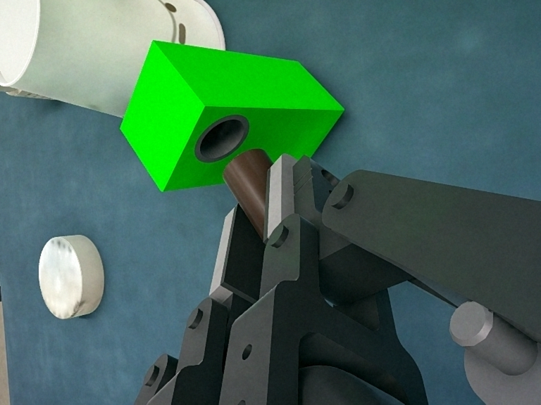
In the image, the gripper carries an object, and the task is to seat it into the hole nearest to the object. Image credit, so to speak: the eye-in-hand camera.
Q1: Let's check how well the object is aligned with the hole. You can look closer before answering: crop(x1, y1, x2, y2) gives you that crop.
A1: crop(160, 70, 300, 210)
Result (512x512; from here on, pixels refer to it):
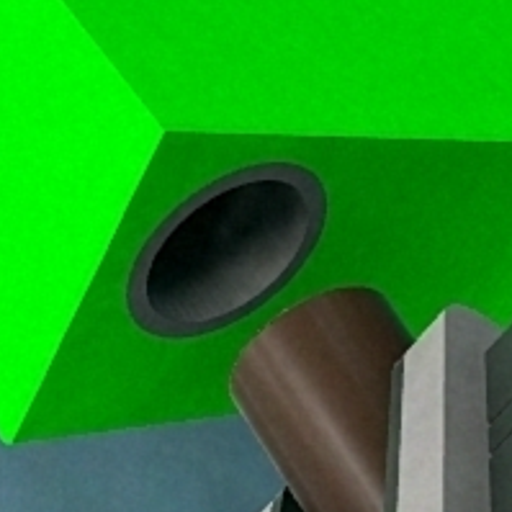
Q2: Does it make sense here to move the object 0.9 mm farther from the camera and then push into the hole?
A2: Not yet. Tilt the object's back end 4 deg right, pivoting on its leading end. Then make that move, and guide it straight in.
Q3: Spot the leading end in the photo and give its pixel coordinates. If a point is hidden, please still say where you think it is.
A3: [310, 348]
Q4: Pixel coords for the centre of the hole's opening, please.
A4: [229, 253]
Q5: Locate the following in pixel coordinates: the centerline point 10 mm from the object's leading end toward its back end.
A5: [367, 437]
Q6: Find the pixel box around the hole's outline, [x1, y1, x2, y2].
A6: [146, 180, 308, 322]
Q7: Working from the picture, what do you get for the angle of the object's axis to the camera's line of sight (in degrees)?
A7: 60
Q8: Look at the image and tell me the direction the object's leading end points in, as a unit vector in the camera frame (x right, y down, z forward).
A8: [-0.50, -0.77, 0.40]
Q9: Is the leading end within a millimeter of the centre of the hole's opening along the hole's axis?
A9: no
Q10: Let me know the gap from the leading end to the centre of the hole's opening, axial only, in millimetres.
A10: 13.2
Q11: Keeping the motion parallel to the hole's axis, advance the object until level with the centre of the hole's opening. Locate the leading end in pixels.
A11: [229, 245]
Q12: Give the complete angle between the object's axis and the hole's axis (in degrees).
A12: 4
